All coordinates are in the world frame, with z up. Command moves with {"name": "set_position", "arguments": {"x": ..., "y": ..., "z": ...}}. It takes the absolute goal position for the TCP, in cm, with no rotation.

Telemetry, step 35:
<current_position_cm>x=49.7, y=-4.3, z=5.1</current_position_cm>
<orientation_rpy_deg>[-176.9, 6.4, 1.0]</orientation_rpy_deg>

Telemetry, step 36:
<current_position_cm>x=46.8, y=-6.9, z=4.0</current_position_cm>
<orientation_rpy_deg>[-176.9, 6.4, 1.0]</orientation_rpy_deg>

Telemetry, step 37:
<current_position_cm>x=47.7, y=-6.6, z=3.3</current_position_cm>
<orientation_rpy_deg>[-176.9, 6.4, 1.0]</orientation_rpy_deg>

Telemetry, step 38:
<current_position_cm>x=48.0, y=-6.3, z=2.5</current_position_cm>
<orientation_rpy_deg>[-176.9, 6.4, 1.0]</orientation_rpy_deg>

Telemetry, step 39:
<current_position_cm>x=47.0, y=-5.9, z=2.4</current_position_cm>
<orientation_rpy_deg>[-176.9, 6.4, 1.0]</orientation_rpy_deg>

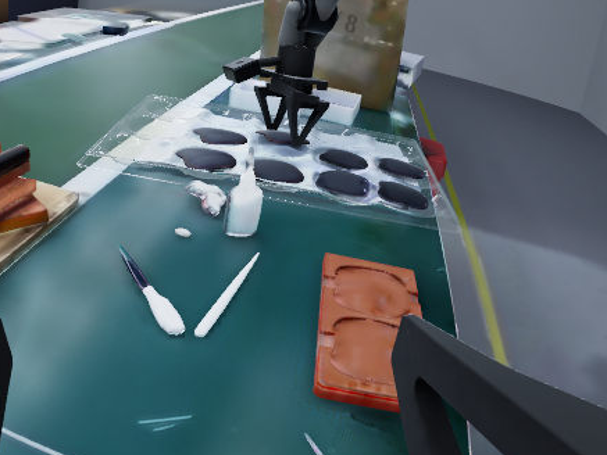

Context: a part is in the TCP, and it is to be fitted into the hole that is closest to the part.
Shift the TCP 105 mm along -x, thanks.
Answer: {"name": "set_position", "arguments": {"x": 36.5, "y": -5.9, "z": 2.4}}
